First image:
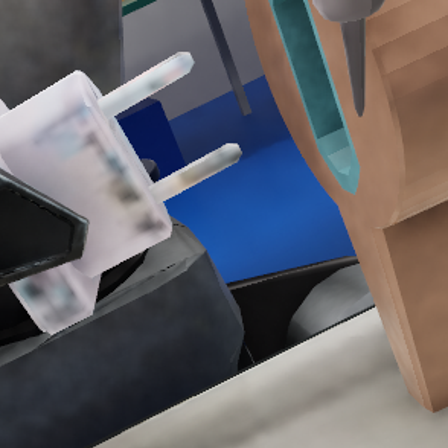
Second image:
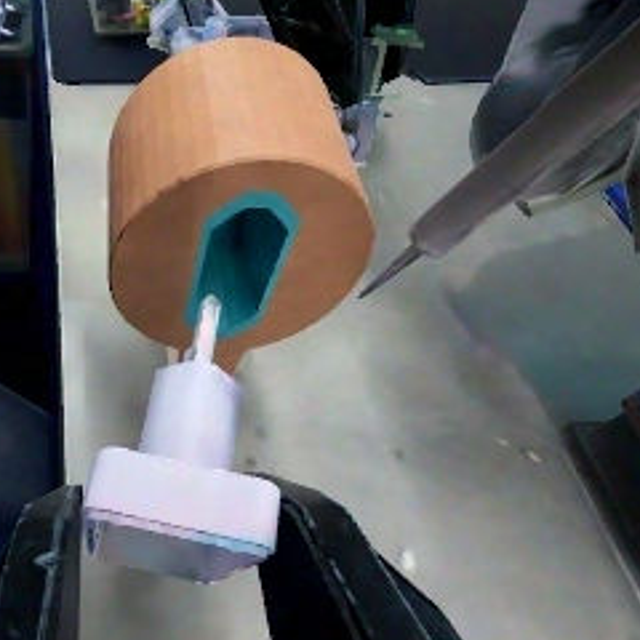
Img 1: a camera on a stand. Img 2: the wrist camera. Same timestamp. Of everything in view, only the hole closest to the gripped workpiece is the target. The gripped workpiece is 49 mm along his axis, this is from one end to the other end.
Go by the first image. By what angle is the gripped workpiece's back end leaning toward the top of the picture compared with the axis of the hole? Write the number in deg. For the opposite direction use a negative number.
-4
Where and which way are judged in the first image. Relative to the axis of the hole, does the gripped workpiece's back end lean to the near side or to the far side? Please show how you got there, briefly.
If it were straight, the gripped workpiece would be seen about 79° from end-on
It's seen about 93° from end-on
Its back end leans 93 - 79 = 14° to the far side, so its leading end points to the near side
So: Far side
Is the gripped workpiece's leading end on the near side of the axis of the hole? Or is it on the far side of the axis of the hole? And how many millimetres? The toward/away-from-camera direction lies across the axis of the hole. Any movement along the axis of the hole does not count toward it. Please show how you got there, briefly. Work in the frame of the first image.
The first image: leading end at (216, 104), hole at (311, 77)
The second image: leading end at (202, 325), hole at (235, 276)
Let g be the gap along the axis, d the offset away from the first image's camera, and s the offset downward in the first image
s ≈ -2.7 mm
In the first image it looks 17.0 mm out along the axis: 0.95 g + 0.3 d = 17.0
In the second image it looks -8.2 mm across the axis (right is positive): -0.99 d - 0.15 s = -8.2
Solving: g = 15.1 mm, d = 8.7 mm
So: Far side, 8.7 mm
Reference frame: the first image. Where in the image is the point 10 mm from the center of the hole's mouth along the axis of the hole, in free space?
(258, 102)
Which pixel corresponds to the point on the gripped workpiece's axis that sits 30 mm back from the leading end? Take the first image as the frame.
(77, 182)
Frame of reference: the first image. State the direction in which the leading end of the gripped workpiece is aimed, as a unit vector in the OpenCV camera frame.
[0.86, -0.43, -0.27]
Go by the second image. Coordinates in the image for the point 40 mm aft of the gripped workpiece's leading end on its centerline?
(168, 510)
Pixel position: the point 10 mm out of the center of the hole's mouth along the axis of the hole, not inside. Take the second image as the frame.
(241, 310)
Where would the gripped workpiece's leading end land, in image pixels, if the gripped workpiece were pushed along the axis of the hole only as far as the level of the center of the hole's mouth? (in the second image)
(196, 272)
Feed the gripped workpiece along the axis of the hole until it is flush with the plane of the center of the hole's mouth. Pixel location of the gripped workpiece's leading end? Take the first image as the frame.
(292, 69)
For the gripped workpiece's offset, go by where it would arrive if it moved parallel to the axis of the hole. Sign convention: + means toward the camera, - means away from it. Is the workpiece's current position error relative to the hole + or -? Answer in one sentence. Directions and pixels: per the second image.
The error is +.
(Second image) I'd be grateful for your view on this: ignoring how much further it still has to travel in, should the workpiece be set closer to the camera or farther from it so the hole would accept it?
farther
